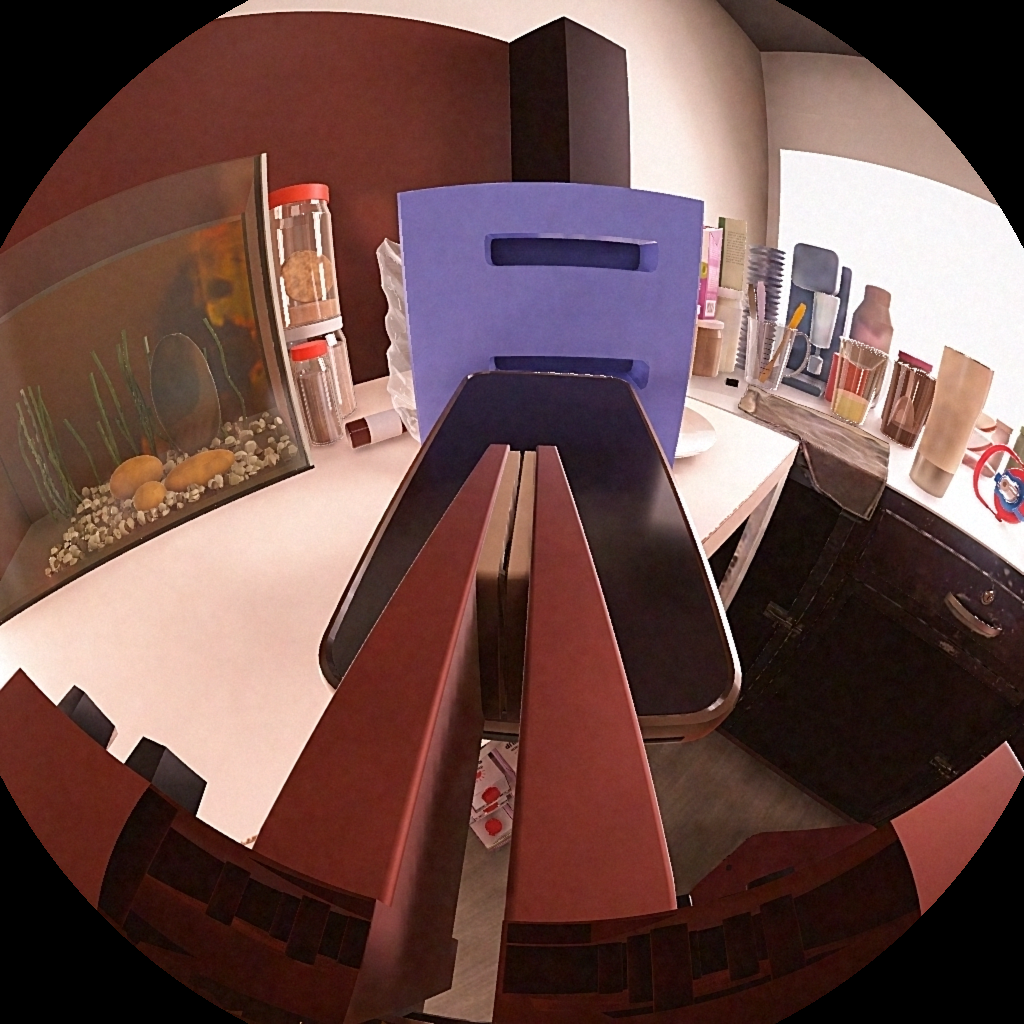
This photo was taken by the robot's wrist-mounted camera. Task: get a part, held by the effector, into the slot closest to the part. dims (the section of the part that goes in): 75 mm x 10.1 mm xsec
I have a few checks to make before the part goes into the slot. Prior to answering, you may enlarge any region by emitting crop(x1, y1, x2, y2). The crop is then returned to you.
crop(370, 170, 770, 570)
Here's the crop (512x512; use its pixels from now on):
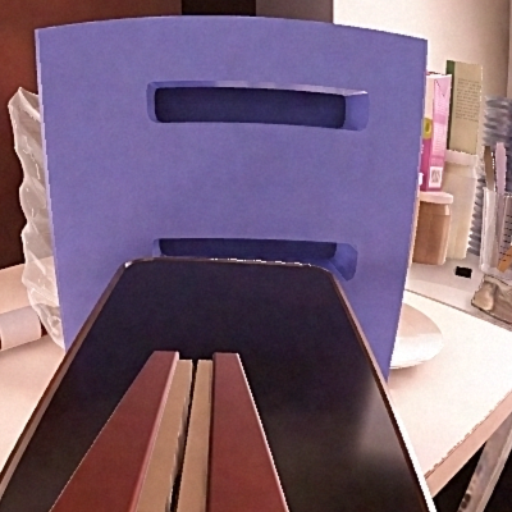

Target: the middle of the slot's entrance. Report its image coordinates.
(256, 258)

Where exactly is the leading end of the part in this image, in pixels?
(227, 270)

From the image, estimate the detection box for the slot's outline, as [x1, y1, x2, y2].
[151, 238, 358, 281]

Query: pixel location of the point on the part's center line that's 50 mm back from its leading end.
(224, 330)

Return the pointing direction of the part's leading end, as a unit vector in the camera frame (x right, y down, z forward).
[0.09, -0.61, 0.78]

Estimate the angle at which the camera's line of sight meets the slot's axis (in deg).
16 degrees

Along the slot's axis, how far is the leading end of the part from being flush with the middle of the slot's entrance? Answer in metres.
0.0159 m

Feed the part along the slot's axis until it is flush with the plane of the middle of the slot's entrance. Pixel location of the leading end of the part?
(225, 258)

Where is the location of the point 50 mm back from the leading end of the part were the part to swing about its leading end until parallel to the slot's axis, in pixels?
(236, 322)

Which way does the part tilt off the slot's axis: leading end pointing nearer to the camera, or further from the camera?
nearer

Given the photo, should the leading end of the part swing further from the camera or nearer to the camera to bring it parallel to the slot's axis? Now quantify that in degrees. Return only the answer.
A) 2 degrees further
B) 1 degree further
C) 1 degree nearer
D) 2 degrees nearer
A

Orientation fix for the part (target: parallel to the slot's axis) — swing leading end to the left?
yes

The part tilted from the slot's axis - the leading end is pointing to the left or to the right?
right

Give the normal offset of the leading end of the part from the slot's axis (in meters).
0.0122 m
